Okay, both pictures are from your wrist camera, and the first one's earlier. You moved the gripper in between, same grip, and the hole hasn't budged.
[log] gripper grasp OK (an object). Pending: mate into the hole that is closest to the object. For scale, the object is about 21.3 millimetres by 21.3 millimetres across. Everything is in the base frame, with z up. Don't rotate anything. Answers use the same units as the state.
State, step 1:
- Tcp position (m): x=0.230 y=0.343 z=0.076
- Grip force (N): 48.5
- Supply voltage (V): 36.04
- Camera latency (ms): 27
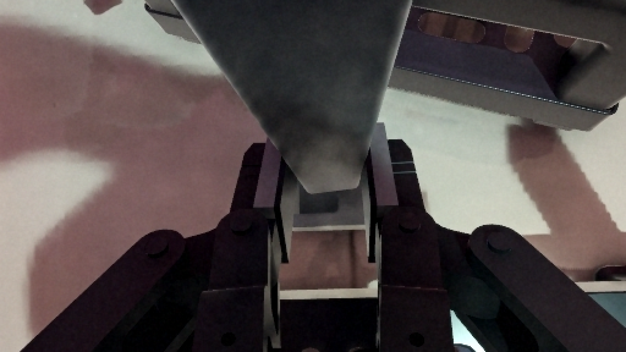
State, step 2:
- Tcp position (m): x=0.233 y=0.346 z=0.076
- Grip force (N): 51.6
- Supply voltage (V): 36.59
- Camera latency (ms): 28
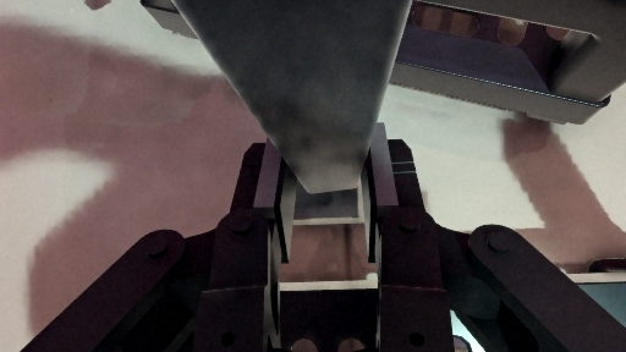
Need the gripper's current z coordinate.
0.076
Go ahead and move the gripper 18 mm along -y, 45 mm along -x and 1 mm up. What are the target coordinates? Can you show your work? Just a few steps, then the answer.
Now at x=0.233 y=0.346 z=0.076
Move by x=-0.045 y=-0.018 z=0.001
x: 0.233 - 0.045 = 0.188
y: 0.346 - 0.018 = 0.328
z: 0.076 + 0.001 = 0.077
=> x=0.188 y=0.328 z=0.077
